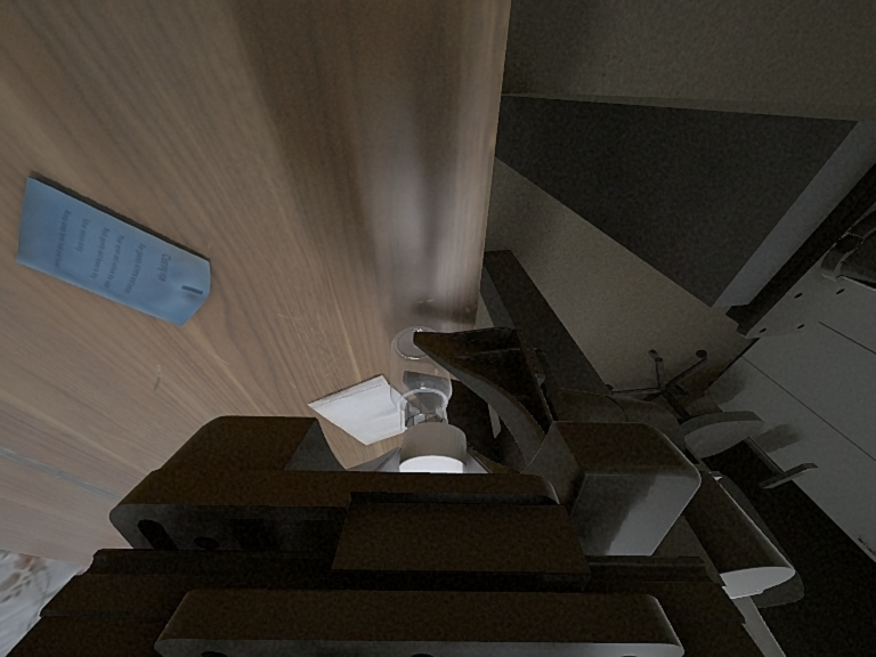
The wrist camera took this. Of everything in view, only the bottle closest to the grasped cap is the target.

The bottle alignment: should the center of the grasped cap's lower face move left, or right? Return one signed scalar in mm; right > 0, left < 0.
-5.0
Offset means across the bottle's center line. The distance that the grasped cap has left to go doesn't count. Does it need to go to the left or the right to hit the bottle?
left
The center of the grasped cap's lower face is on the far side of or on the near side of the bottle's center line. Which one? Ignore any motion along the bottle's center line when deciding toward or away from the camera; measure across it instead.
Near side
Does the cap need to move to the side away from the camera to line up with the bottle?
Yes
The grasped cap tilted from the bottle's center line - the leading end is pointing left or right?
Right
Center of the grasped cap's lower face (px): [433, 438]
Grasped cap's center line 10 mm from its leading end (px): [433, 456]
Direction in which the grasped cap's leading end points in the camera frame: [0.01, -0.66, 0.75]
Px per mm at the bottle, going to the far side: 0.8
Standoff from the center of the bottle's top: 20.4 mm
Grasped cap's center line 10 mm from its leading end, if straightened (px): [435, 456]
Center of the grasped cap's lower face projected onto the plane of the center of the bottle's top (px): [430, 407]
